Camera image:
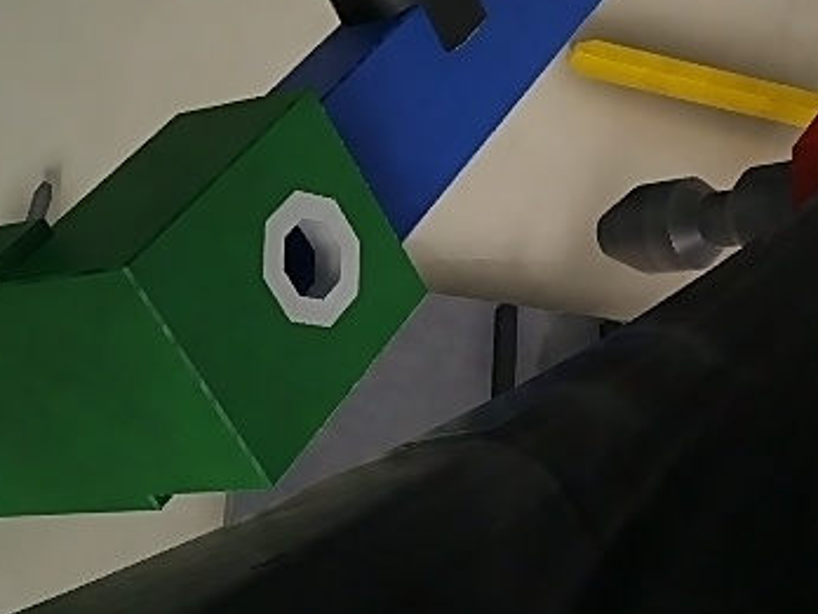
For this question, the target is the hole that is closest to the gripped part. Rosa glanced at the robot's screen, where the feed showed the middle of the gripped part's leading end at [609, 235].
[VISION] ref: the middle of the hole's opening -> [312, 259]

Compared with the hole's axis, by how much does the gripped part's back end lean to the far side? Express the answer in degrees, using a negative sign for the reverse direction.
-6

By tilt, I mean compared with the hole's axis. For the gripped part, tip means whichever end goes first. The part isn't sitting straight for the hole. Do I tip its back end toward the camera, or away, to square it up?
Away

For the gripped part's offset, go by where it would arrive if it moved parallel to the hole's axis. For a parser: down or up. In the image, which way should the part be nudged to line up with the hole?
up

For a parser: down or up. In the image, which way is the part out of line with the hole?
down

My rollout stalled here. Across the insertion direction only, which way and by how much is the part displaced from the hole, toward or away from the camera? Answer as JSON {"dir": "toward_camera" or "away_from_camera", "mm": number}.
{"dir": "toward_camera", "mm": 11.9}

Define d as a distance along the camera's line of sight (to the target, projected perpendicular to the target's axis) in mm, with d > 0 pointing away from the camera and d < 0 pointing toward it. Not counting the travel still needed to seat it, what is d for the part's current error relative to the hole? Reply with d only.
-11.9

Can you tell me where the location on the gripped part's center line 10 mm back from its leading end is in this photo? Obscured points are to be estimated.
[729, 218]

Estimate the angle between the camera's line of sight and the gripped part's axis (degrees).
49

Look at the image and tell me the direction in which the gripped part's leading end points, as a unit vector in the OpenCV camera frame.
[-0.80, 0.13, 0.59]

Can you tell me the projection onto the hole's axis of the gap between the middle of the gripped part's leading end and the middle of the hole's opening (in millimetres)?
38.3

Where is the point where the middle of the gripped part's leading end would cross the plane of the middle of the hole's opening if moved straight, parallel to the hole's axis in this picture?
[205, 287]

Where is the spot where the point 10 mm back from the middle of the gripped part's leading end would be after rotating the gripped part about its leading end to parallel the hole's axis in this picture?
[738, 218]

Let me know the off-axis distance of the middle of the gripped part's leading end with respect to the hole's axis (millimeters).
12.0
